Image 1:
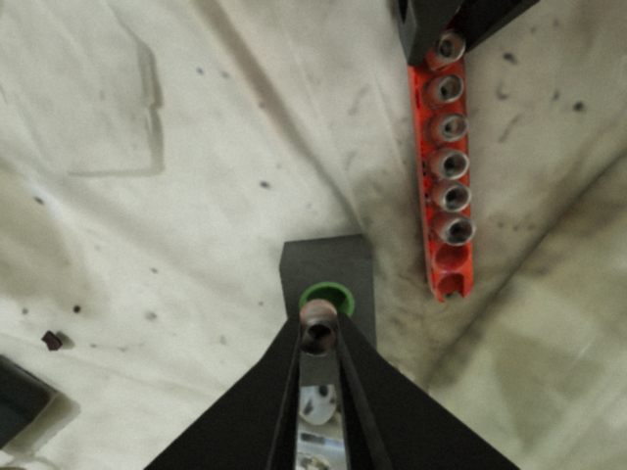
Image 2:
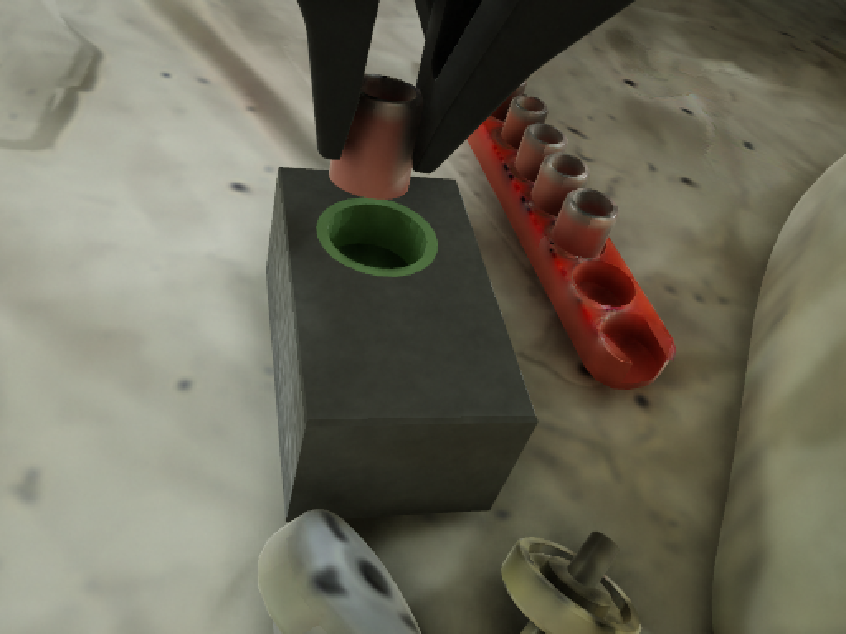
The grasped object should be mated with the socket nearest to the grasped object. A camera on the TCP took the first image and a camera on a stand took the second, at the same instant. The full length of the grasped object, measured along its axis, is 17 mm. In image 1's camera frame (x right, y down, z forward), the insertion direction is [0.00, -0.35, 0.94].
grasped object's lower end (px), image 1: (318, 316)
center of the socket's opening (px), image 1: (326, 305)
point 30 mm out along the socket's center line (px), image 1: (330, 358)
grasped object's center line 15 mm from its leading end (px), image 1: (319, 335)
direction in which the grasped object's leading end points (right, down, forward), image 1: [-0.01, -0.17, 0.98]
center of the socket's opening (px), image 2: (377, 235)
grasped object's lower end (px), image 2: (368, 180)
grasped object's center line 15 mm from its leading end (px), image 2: (384, 98)
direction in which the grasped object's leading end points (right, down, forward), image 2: [-0.21, 0.80, 0.56]
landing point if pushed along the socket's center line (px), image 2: (359, 225)
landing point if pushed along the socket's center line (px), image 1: (318, 301)

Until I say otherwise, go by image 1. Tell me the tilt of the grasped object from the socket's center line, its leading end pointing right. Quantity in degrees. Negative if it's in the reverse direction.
-1

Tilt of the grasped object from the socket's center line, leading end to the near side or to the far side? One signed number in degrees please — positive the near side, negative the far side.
-10

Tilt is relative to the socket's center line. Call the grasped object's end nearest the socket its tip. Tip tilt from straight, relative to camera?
10° away from the camera.

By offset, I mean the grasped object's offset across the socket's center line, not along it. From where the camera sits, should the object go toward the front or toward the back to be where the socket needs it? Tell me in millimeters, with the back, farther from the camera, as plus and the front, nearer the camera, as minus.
+2.3 mm

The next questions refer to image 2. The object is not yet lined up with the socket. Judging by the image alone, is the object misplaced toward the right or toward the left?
Toward the left

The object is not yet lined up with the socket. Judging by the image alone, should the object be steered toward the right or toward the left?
Toward the right
